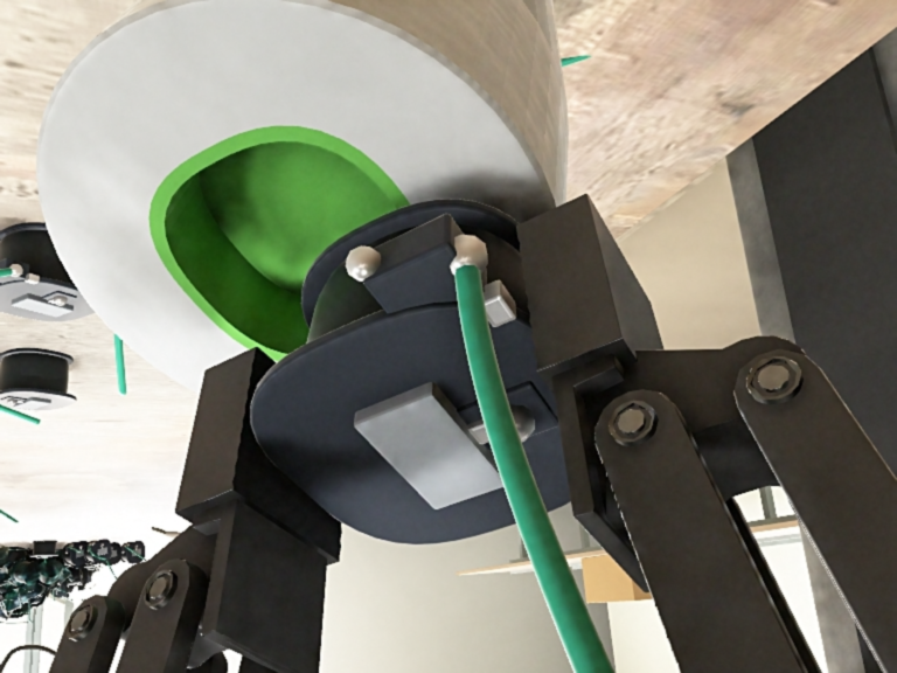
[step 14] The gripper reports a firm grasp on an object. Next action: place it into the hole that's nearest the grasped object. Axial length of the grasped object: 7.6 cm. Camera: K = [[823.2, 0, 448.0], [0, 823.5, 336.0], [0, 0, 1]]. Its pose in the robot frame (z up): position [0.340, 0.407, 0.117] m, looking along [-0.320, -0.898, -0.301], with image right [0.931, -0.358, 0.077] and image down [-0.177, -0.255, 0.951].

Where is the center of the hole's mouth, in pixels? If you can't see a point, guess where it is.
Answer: (297, 260)

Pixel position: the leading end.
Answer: (437, 310)

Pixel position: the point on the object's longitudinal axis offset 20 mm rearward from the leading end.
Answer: (435, 432)

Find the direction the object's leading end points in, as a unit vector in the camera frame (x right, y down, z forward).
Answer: [0.01, -0.67, 0.74]

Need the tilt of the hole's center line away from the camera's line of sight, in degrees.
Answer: 40.7

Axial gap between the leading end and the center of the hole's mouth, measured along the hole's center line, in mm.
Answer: 6 mm

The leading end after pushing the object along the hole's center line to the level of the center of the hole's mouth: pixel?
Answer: (443, 282)

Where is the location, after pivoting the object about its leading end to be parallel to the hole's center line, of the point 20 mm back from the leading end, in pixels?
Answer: (412, 430)

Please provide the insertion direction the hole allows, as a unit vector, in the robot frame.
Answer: [0.00, -0.54, -0.84]

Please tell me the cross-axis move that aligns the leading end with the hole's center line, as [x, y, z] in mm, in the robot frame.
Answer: [-17.6, 6.9, -4.4]

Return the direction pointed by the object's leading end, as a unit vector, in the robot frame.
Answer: [-0.11, -0.49, -0.86]

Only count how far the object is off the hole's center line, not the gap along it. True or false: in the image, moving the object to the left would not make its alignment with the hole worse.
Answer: True

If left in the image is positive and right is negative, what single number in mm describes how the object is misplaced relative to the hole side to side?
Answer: -19 mm

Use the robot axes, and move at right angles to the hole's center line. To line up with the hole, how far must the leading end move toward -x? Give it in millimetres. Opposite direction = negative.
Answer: 18

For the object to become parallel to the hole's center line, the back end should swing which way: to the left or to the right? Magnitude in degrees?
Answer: 6.7 degrees left

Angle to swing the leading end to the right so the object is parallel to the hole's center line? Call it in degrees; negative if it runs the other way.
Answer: 6.7
